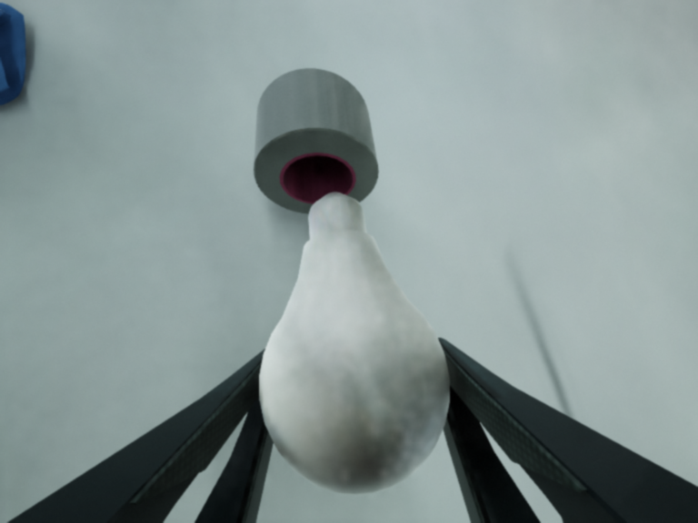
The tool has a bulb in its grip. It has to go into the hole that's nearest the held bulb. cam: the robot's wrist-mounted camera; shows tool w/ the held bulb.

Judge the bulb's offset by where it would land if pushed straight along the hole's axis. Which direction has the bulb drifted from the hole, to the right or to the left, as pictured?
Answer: It has drifted to the right.
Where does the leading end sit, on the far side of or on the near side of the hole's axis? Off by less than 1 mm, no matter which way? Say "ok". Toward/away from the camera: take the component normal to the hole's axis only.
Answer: near side
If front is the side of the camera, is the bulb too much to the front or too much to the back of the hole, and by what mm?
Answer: Too much to the front, 4.2 mm.
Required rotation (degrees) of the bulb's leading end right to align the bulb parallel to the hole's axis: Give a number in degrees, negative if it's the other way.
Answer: +1.2
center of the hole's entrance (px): [318, 182]
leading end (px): [334, 198]
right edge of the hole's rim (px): [352, 180]
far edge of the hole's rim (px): [321, 202]
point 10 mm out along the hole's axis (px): [319, 198]
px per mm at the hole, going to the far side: 1.3
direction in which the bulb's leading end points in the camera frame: [-0.12, -0.93, 0.34]
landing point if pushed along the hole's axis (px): [332, 175]
